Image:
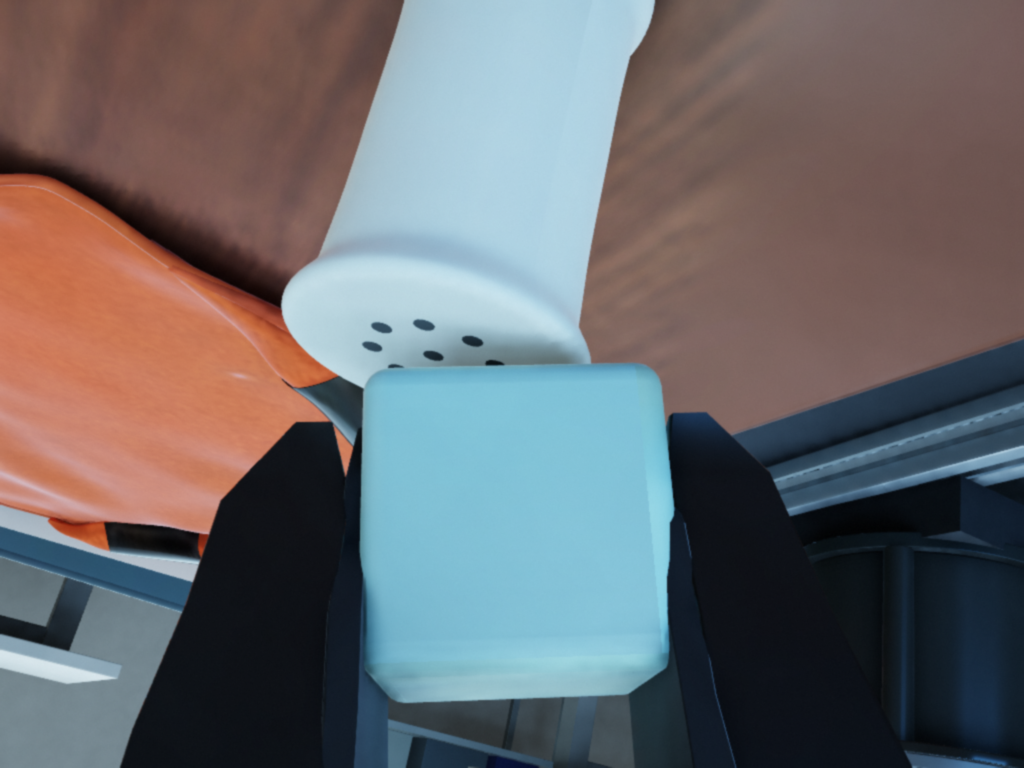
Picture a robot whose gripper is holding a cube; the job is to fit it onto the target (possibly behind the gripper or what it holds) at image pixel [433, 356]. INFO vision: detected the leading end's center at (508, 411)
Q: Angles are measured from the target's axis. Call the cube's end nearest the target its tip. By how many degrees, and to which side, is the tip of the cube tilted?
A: 14° to the left

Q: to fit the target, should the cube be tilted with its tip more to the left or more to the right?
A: right

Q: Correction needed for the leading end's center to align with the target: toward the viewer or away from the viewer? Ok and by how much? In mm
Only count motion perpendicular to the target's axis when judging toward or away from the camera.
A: Toward, 1 mm

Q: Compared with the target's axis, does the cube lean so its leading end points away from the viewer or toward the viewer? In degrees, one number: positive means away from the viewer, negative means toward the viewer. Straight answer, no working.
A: 0

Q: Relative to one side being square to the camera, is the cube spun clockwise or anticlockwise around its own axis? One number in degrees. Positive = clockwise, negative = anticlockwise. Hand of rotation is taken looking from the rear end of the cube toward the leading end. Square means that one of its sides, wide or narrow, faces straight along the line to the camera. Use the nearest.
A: 2

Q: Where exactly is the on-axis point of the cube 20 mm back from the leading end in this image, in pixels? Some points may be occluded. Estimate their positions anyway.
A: (517, 627)

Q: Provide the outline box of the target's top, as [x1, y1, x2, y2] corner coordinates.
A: [278, 269, 589, 422]

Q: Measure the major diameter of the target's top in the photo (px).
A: 319 px

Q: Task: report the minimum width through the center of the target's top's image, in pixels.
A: 132 px

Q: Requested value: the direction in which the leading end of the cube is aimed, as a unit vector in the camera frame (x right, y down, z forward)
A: [-0.04, -0.92, 0.39]

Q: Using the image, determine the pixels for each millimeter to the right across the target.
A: 10.7

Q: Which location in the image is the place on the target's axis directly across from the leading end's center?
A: (425, 386)

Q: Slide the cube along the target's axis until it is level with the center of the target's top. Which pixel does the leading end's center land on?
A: (515, 381)
